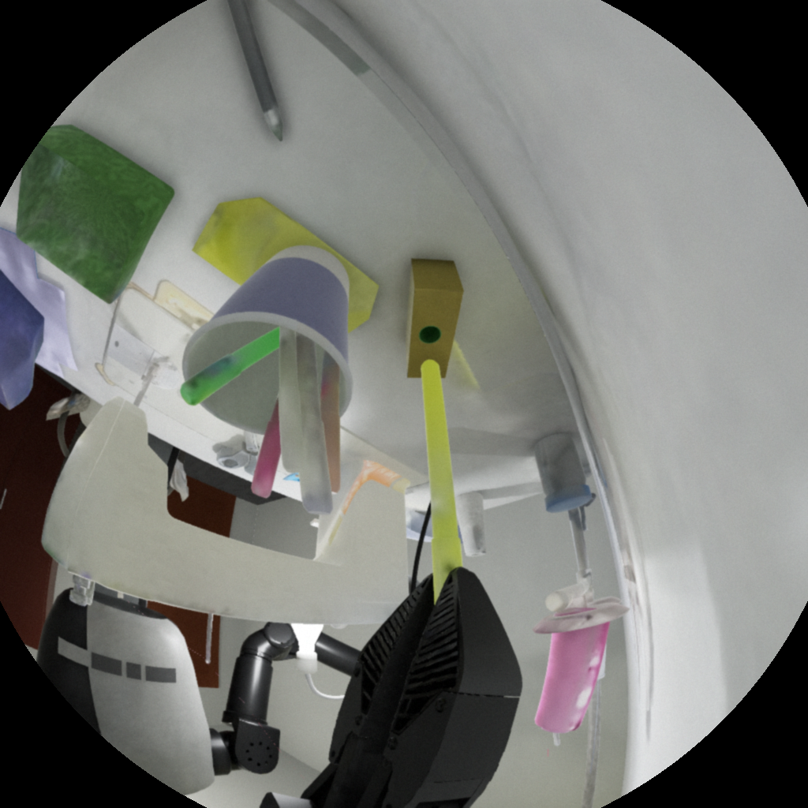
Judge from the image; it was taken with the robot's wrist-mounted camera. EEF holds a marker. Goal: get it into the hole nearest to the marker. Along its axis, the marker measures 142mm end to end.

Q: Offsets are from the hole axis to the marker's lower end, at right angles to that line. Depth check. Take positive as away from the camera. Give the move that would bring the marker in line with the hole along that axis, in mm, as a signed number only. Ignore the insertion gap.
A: -4.2

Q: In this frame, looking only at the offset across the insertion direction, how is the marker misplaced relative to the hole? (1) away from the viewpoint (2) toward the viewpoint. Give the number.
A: 1

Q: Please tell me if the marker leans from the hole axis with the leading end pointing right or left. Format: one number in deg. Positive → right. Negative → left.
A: 0

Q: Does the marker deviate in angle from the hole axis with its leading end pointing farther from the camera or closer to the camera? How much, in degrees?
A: 1° farther

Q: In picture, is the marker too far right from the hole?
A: No

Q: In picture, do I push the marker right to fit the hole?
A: Yes

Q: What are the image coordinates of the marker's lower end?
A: (429, 363)

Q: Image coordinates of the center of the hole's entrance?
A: (430, 334)

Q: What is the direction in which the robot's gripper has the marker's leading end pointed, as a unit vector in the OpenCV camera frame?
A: [-0.02, -0.80, 0.60]

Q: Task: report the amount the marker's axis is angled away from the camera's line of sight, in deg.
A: 46

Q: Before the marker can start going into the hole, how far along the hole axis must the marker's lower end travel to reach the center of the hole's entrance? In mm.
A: 21.2 mm

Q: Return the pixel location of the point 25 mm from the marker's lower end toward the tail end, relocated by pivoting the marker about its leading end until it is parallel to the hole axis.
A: (433, 397)

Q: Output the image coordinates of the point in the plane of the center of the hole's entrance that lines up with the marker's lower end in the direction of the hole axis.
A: (426, 340)

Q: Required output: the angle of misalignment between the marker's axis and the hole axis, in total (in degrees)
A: 1

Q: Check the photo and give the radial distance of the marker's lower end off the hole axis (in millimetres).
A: 4.9
